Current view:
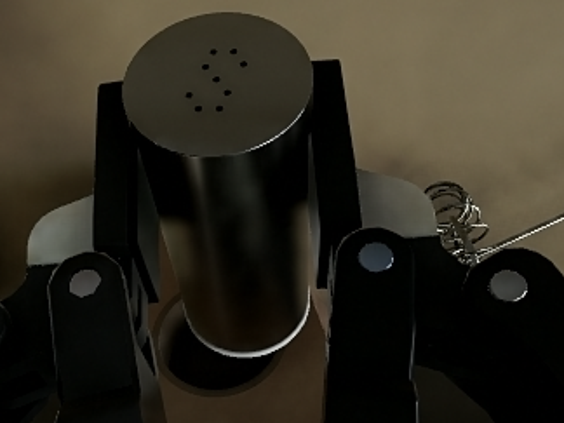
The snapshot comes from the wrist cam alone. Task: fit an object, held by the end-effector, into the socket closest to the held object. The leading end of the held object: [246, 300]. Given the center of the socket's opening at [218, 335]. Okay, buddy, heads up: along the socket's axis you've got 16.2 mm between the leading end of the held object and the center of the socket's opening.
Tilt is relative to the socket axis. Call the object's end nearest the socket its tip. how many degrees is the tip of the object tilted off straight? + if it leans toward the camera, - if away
-6°

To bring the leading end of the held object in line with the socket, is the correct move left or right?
Left

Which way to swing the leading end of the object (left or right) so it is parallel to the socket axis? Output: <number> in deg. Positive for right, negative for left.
0

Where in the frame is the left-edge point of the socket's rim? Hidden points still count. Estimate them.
[159, 346]

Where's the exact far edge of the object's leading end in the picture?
[235, 247]

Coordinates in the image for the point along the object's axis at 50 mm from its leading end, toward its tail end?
[230, 187]

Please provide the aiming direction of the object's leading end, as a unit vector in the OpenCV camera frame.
[0.11, 0.46, 0.88]

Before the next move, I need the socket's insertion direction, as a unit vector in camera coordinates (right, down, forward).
[0.12, 0.54, 0.83]

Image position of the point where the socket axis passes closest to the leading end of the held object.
[211, 304]
